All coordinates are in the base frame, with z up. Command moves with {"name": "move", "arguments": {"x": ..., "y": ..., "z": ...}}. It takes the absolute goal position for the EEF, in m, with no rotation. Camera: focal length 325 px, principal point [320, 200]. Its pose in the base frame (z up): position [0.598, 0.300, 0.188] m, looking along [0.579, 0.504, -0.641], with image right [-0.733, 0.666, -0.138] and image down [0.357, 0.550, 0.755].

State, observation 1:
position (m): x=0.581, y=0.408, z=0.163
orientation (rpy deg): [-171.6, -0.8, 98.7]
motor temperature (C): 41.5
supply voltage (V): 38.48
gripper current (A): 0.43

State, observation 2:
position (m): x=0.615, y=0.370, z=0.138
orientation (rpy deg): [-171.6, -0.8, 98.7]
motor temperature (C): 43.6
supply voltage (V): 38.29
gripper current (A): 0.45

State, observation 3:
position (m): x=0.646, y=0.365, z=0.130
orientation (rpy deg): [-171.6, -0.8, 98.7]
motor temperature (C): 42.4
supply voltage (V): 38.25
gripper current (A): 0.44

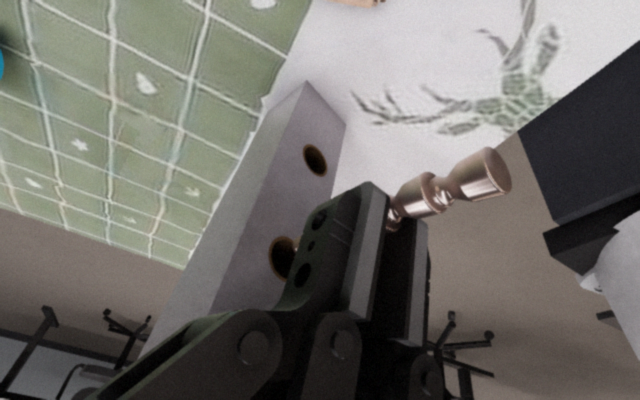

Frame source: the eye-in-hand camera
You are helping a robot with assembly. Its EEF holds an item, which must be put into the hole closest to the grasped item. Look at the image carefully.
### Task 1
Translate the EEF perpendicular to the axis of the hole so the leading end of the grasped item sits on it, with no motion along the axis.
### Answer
{"name": "move", "arguments": {"x": 0.646, "y": 0.367, "z": 0.132}}
